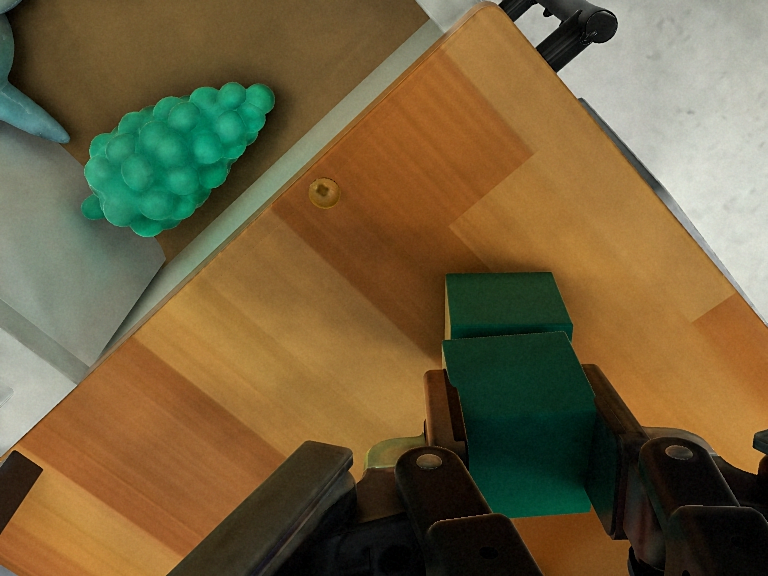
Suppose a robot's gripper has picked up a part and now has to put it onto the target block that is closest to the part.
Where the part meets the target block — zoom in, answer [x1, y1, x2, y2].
[390, 280, 630, 520]
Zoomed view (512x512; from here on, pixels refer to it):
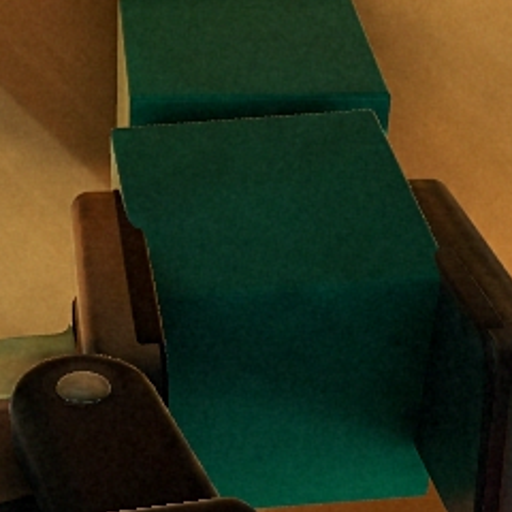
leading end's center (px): x=239, y=222
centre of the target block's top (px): x=254, y=204
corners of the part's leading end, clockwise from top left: x=109, y=125, x=374, y=106, x=358, y=311, x=113, y=329
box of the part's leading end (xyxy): [109, 106, 374, 329]
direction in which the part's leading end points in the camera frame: [-0.04, -0.49, 0.87]
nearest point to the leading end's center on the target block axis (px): x=258, y=222
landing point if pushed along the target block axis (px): x=235, y=204

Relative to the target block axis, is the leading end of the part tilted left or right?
left

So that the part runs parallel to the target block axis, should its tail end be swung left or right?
left

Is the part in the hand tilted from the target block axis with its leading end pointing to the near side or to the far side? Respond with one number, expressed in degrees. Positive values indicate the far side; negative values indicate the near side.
-3

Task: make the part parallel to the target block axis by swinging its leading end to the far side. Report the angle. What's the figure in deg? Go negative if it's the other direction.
3

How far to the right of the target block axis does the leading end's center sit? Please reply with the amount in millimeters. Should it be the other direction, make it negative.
-2.1

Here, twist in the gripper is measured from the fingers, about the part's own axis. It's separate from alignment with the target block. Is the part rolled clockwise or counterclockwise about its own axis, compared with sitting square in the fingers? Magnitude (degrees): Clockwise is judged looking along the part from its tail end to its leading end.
2° counterclockwise
